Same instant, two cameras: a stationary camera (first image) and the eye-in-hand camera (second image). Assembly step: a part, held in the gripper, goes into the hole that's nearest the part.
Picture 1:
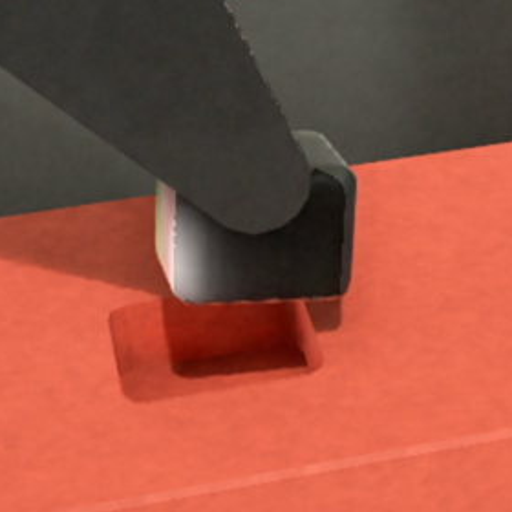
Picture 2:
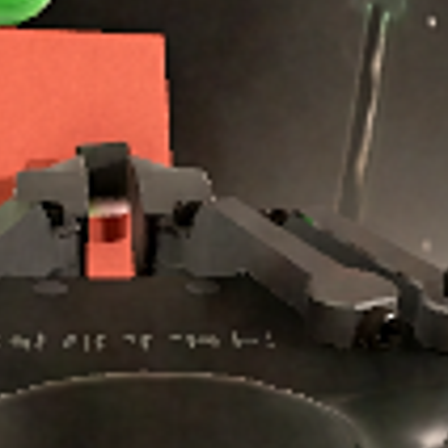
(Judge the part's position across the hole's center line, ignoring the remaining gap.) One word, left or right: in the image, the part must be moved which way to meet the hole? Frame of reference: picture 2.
left
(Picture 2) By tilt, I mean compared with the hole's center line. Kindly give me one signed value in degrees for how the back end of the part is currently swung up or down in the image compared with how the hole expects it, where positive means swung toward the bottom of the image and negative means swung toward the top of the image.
-8°
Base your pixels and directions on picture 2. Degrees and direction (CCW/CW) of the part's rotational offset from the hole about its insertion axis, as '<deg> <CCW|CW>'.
2 CCW
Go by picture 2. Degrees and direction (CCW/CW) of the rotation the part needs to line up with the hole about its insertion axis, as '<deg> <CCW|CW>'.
2 CW
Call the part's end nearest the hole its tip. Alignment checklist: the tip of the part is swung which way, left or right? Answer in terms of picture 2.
right
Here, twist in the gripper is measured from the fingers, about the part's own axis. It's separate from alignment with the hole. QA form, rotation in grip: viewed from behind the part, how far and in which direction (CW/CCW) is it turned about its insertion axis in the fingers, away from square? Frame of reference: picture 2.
5° CCW
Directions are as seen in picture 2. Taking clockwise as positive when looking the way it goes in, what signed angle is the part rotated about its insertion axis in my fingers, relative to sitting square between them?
-5°
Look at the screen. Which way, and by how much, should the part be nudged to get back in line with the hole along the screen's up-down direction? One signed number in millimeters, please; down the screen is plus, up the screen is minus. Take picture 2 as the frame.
+3.4 mm
